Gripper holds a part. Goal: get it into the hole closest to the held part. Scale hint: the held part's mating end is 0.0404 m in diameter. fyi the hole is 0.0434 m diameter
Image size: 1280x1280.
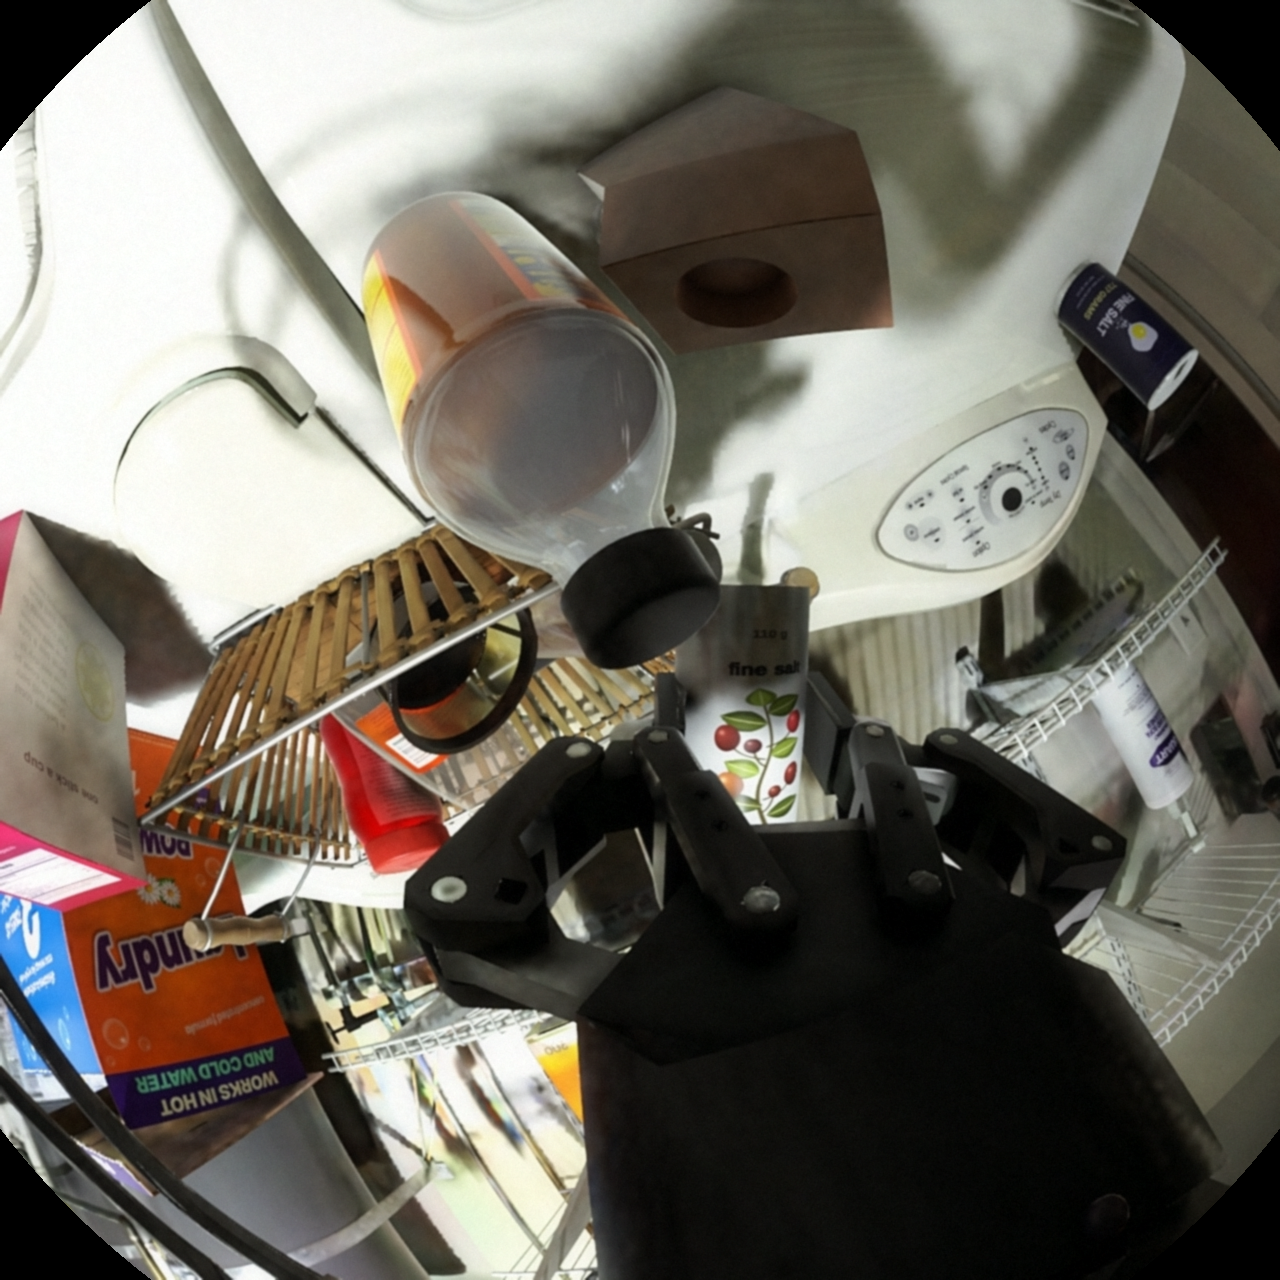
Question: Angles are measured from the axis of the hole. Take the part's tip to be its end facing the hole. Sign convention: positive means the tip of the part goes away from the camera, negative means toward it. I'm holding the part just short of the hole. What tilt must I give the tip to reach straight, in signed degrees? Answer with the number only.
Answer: 7.4
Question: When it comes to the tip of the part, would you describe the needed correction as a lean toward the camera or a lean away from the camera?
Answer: Away
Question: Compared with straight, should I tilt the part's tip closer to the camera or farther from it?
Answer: Farther from the camera.
